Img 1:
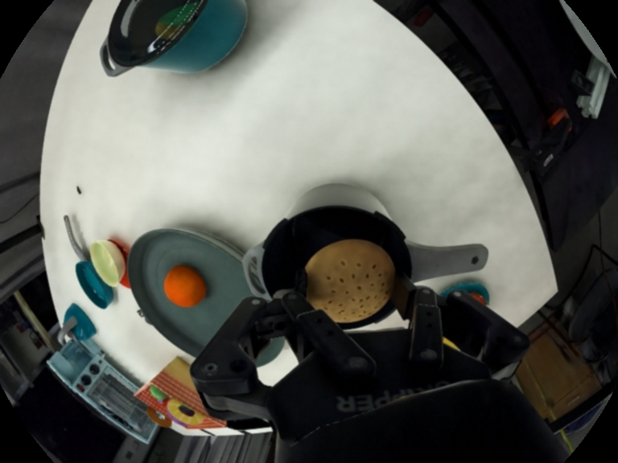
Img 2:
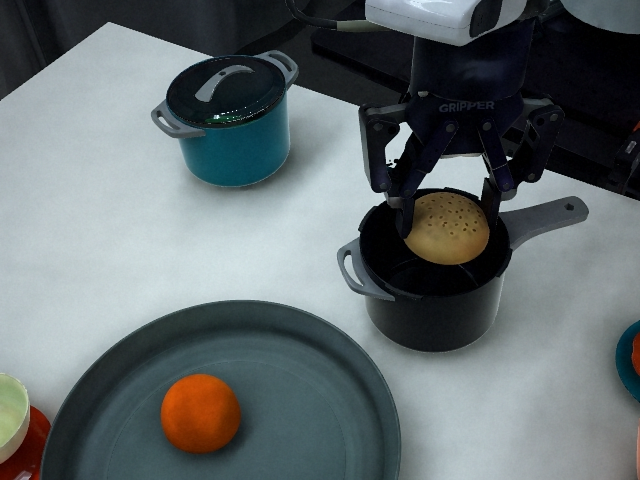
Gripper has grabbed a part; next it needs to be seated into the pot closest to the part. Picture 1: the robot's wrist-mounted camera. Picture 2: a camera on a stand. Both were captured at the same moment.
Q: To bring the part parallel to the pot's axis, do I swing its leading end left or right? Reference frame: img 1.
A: Right
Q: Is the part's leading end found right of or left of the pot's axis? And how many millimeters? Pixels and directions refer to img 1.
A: Right, 8.9 mm
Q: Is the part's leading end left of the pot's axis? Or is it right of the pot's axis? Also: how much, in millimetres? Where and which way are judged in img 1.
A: Right, 8.9 mm
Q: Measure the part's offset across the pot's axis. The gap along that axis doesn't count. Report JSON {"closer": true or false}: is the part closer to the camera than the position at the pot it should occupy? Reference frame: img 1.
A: {"closer": true}
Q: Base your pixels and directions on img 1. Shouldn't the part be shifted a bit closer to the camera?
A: No
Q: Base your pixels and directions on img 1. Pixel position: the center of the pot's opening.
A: (336, 279)
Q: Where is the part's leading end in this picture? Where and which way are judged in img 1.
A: (348, 280)
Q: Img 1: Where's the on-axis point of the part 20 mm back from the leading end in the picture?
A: (351, 298)
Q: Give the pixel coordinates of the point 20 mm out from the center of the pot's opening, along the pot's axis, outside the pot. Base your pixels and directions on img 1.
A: (335, 296)
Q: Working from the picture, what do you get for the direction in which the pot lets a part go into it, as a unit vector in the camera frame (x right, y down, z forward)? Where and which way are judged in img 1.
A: [0.13, -0.41, 0.90]
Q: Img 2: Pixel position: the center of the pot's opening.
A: (433, 240)
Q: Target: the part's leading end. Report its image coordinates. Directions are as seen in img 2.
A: (444, 232)
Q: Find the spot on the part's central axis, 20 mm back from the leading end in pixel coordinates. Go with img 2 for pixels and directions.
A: (448, 213)
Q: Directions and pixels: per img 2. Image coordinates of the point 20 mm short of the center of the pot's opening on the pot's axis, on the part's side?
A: (434, 221)
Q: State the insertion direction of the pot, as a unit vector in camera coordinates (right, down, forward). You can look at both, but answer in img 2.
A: [0.07, 0.67, 0.73]
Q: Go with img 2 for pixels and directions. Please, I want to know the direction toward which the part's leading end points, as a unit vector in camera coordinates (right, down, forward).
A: [-0.03, 0.68, 0.73]
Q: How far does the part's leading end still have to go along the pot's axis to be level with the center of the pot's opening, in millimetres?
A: 4.0 mm
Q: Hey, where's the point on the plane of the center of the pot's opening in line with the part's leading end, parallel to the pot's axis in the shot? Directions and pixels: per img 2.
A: (444, 236)
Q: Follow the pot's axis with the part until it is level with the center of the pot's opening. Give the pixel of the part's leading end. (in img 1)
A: (348, 277)
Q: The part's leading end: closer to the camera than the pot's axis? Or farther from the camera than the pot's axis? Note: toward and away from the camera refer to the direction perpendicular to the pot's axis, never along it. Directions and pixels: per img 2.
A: Farther
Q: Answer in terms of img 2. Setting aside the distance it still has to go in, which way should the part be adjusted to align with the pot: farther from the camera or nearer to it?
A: Nearer
